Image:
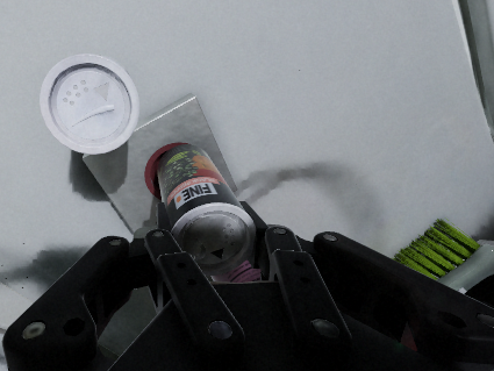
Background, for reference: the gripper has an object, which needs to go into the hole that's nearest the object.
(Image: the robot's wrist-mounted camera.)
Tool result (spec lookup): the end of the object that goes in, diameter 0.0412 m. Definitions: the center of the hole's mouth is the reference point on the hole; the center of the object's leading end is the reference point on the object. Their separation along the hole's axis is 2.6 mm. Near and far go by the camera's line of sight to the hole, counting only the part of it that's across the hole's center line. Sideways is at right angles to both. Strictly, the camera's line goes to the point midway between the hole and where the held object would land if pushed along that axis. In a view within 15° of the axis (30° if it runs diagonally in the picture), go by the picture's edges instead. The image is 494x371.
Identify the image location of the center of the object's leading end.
(184,170)

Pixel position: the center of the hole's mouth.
(177,174)

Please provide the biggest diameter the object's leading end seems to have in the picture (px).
55

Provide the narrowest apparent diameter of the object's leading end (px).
49

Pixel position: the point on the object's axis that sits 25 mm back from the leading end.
(190,185)

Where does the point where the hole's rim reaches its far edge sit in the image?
(187,195)

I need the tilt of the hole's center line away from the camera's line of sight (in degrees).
25.4

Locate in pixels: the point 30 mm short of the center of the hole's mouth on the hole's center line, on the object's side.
(184,192)

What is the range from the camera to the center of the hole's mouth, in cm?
21.7 cm

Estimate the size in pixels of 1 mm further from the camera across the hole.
1.2

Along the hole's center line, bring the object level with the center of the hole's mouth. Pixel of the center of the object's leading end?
(183,169)

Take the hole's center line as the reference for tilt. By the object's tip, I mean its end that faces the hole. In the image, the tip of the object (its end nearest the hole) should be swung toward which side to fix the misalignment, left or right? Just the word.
left

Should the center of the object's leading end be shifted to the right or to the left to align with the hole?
Left

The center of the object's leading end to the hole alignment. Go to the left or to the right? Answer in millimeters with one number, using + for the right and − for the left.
-6.1

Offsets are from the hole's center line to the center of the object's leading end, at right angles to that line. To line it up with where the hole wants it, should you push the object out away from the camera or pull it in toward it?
Push out

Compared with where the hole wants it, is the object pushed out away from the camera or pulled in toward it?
Pulled in

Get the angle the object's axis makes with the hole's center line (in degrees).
1.8
